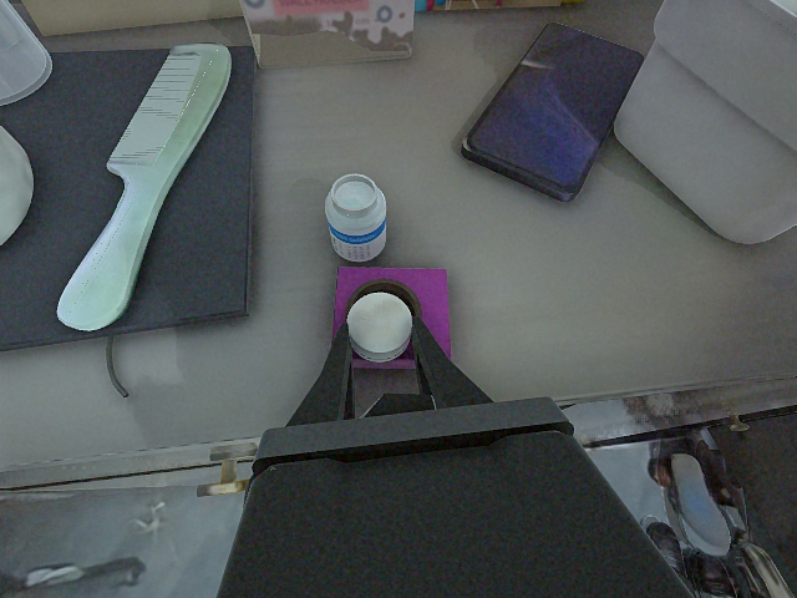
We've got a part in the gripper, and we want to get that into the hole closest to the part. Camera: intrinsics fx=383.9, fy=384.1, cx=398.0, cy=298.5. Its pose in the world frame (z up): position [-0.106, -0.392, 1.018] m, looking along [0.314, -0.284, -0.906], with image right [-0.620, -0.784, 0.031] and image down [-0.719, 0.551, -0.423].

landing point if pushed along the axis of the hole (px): (379, 335)
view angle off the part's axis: 20 degrees
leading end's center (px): (379, 331)
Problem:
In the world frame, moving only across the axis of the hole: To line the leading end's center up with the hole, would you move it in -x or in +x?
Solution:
+x
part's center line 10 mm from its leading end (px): (379, 323)
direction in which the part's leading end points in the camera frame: [-0.06, 0.42, 0.91]
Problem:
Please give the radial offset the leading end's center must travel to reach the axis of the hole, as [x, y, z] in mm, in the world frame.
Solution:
[7.9, -8.3, 0.0]
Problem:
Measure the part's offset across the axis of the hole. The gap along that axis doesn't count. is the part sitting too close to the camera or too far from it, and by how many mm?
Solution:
too close to the camera, 11 mm
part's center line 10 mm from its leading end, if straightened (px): (379, 322)
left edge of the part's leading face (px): (347, 331)
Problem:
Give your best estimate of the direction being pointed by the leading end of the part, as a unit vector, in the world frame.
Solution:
[0.02, 0.02, -1.00]
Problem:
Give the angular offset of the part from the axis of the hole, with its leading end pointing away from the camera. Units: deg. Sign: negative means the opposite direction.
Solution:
0
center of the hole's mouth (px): (383, 312)
